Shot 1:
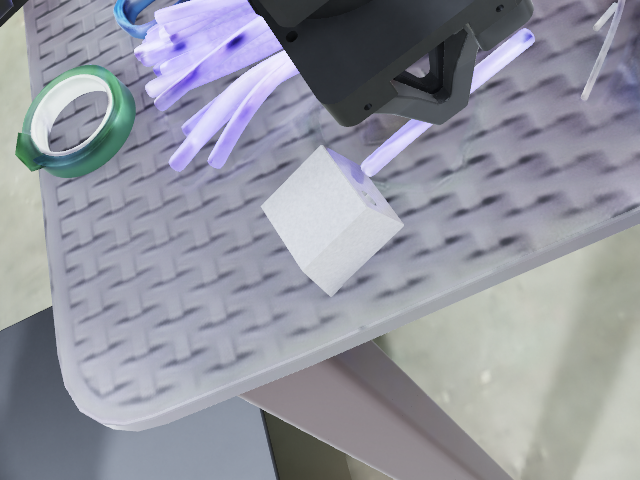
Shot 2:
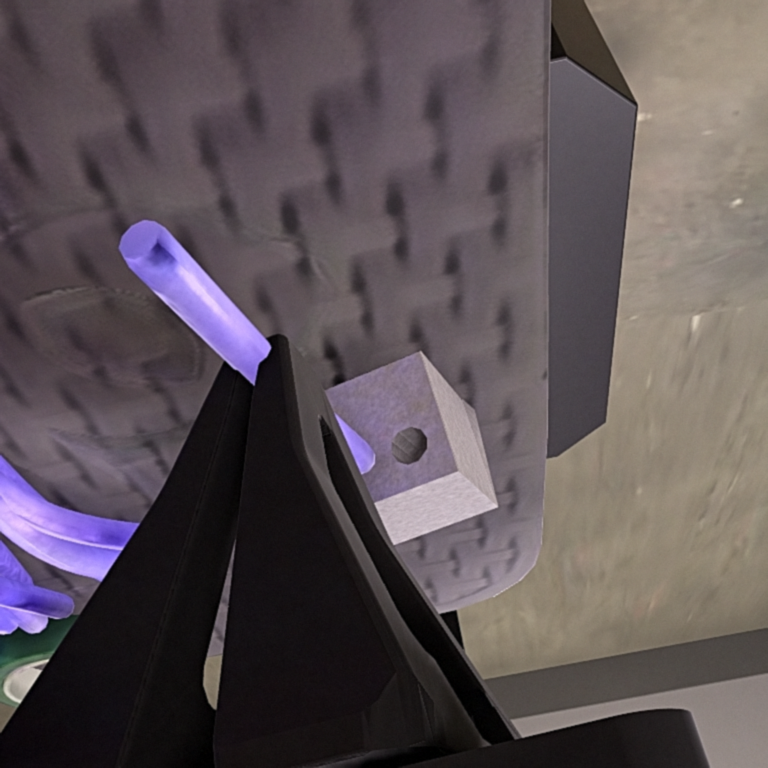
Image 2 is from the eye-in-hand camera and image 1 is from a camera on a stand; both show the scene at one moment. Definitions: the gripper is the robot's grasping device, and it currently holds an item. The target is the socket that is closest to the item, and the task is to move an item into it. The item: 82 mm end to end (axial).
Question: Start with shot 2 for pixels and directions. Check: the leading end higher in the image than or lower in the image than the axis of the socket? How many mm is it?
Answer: 4.0 mm lower
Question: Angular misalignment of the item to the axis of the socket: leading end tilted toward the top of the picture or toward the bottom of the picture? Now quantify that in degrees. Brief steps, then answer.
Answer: Leading end at (363, 461)
50 mm back along its center line: (251, 351)
If it were straight, that would be at (248, 383)
The difference has a component of 33.1 px toward the top of the picture
At about 5.99 px/mm, that's 33.1 / 5.99 = 5.5 mm
Its tail end leans asin(5.5 / 50) = 6° that way, so its leading end points toward the bottom of the picture
Answer: 6° down
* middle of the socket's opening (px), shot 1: (369, 198)
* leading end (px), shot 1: (363, 172)
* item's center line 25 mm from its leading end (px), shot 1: (413, 131)
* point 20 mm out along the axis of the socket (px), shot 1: (405, 162)
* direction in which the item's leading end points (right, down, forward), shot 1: [-0.75, 0.62, 0.21]
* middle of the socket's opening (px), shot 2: (409, 445)
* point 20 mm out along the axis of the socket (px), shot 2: (376, 418)
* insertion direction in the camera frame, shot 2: [0.33, 0.32, 0.89]
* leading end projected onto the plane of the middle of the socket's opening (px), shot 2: (371, 467)
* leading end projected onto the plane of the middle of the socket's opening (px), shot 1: (355, 181)
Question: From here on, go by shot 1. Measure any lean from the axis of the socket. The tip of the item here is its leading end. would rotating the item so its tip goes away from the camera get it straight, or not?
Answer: yes
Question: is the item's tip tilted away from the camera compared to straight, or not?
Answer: no
